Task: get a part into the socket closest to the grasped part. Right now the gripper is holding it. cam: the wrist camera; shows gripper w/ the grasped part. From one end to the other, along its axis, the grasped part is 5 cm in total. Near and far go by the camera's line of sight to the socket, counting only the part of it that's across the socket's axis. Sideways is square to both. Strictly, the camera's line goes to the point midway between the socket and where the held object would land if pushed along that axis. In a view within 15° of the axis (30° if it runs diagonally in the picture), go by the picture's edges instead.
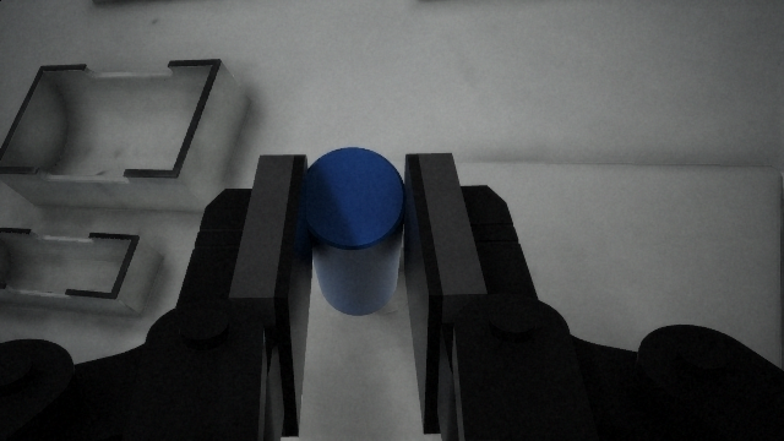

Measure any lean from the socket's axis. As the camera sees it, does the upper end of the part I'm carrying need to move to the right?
No
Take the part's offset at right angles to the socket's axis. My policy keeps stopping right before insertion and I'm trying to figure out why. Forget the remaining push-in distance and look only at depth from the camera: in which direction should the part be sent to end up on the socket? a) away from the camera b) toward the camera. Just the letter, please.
a
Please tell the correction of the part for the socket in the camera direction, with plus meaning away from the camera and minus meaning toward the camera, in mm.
+7.6 mm
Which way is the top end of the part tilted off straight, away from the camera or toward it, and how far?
Toward the camera, 22 degrees
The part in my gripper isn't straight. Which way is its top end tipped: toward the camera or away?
Toward the camera.
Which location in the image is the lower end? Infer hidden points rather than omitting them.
[358, 277]
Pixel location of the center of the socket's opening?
[385, 278]
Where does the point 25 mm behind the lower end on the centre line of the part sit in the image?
[356, 244]
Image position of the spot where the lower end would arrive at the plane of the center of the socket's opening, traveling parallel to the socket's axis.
[387, 313]
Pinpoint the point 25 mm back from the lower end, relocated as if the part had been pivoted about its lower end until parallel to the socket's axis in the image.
[309, 219]
